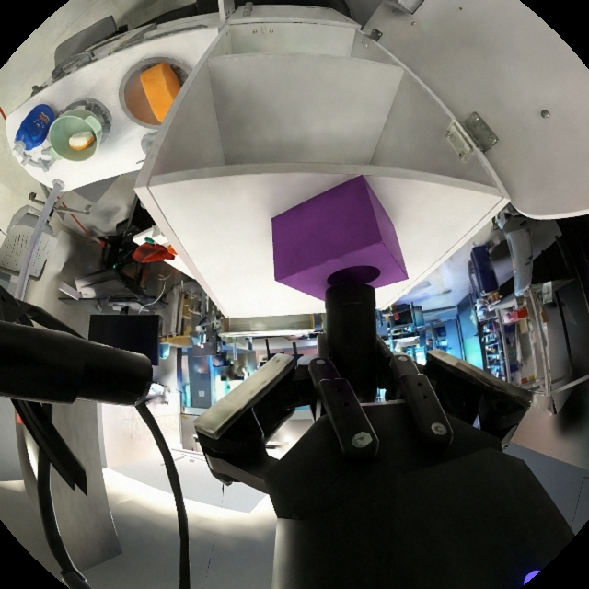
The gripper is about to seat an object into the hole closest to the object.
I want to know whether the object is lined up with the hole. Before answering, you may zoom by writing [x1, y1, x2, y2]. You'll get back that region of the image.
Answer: [270, 250, 440, 420]
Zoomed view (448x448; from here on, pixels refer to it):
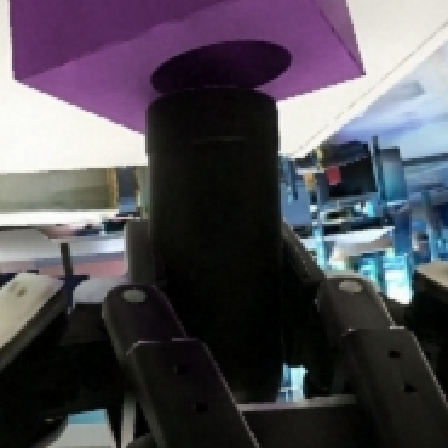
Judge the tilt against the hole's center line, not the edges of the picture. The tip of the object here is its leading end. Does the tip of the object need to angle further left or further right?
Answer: Further left
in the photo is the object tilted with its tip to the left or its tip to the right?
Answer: right
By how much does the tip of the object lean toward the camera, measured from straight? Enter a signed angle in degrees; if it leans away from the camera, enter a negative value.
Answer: 4°
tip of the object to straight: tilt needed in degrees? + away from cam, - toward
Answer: +4°
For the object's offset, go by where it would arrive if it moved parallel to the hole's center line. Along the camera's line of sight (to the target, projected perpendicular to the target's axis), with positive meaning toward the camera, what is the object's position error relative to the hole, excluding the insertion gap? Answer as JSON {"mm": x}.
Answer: {"mm": -10.2}
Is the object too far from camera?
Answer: Yes
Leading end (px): (211, 102)
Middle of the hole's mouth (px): (221, 72)
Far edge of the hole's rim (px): (225, 96)
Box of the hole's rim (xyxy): [150, 40, 292, 98]
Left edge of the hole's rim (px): (150, 84)
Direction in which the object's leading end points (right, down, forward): [0.01, -0.97, 0.25]
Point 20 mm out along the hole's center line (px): (235, 156)
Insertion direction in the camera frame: [-0.08, -0.94, 0.33]
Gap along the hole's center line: 3.2 mm
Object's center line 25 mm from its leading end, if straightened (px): (226, 204)
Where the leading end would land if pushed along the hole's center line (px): (209, 90)
